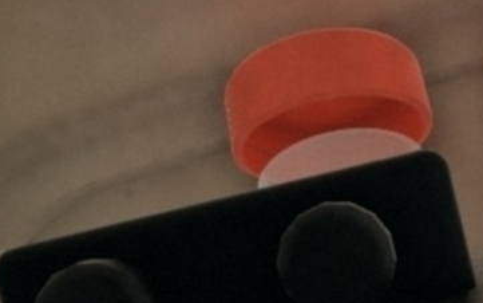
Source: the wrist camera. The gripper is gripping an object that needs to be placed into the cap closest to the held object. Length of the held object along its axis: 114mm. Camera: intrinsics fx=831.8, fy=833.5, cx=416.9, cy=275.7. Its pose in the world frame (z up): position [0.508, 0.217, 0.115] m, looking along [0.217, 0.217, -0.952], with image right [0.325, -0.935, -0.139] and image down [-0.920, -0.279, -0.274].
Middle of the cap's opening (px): [334, 142]
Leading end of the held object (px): [343, 177]
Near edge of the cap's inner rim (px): [325, 97]
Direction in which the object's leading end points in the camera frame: [-0.21, -0.90, 0.38]
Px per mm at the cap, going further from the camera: 2.5
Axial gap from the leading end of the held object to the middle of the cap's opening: 5.1 mm
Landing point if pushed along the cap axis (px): [338, 151]
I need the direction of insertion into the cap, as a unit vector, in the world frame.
[0.86, 0.51, 0.03]
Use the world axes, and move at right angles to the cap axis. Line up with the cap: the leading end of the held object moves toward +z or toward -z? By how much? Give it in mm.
+z, 3.8 mm
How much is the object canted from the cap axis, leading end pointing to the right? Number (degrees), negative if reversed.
0
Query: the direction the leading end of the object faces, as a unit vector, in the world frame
[0.85, 0.53, -0.09]
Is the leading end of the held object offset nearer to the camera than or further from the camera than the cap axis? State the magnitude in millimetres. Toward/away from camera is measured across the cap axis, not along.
Further, 3.8 mm
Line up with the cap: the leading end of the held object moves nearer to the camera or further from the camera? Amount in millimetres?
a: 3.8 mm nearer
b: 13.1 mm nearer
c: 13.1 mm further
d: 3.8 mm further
a
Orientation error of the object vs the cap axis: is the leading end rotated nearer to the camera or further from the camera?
Further
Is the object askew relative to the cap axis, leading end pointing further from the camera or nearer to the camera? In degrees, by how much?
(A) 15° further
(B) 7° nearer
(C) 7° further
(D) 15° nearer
C
